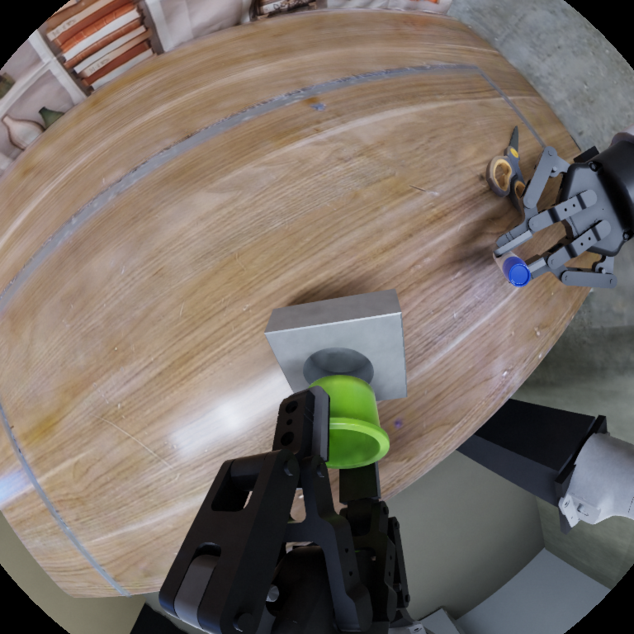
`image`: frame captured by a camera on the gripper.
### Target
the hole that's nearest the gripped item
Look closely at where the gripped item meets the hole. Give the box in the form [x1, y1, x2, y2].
[250, 300, 430, 480]
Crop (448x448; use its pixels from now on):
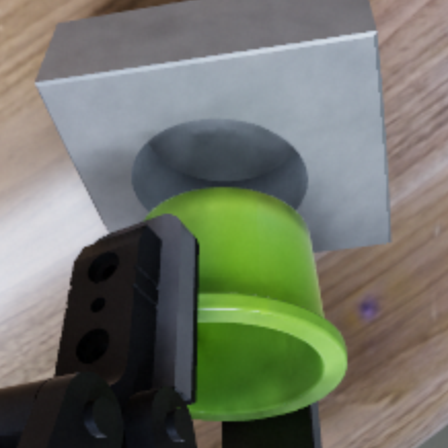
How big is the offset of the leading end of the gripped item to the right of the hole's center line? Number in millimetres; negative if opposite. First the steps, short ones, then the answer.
Leading end at (224, 242), hole at (219, 183)
Gap along the axis ≈ 16.1 mm
Pushed straight in, it lands at (226, 191)
Its miss has a component of 8.0 px right
Scale that way ≈ 4.01 px/mm
Offset = 8.0 / 4.01 = 2.0 mm
Final answer: +2.0
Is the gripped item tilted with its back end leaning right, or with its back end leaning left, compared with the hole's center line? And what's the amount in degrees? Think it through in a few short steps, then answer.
Leading end at (224, 242)
30 mm back along its center line: (220, 354)
If it were straight, that would be at (217, 354)
The difference has a component of 2.8 px right
At about 4.83 px/mm, that's 2.8 / 4.83 = 0.6 mm
Its back end leans asin(0.6 / 30) = 1° that way, so its leading end points left
Final answer: right, 1 deg
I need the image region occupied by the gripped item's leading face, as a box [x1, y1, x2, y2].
[138, 185, 310, 289]
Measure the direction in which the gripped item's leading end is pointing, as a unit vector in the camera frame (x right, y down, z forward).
[0.08, -0.58, 0.81]
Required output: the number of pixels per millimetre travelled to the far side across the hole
2.7
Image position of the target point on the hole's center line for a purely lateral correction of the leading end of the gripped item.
(216, 234)
